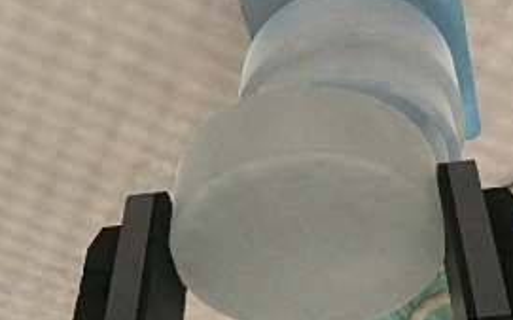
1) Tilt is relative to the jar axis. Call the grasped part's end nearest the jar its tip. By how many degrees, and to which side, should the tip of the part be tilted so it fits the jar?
2° to the right

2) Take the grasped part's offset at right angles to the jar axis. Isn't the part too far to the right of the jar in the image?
No

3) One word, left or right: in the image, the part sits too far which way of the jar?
left

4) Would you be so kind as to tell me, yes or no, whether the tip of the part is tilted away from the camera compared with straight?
No

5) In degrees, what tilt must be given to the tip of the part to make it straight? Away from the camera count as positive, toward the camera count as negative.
+13°

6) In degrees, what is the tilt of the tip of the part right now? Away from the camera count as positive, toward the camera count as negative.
-13°

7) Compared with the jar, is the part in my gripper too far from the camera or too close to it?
It's too close to the camera.

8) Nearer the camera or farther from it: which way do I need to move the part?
Farther from it.

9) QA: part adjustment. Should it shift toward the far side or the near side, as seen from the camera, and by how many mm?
Far side, 3.1 mm
